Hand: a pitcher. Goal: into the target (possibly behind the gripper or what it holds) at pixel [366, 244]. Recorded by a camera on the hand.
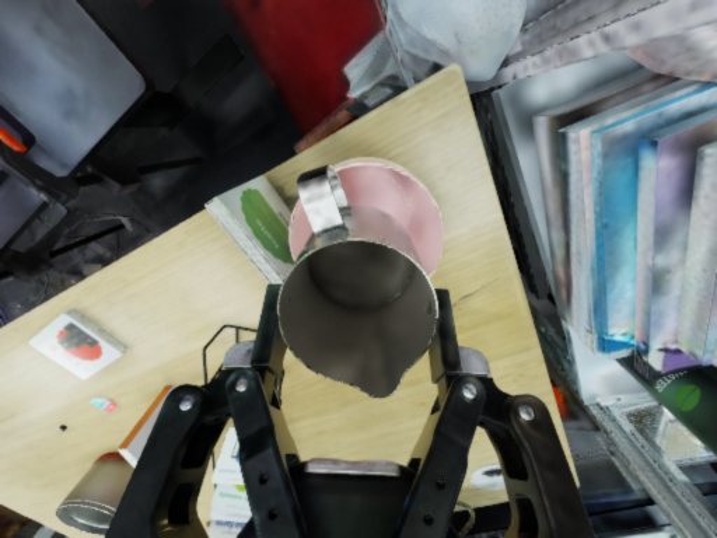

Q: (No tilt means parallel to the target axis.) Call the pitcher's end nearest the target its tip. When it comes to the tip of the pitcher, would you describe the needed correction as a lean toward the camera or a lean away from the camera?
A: Toward

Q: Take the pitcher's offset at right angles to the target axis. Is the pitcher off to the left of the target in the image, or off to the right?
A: It's off to the left.

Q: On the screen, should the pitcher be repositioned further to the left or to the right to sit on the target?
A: It should be repositioned further to the right.
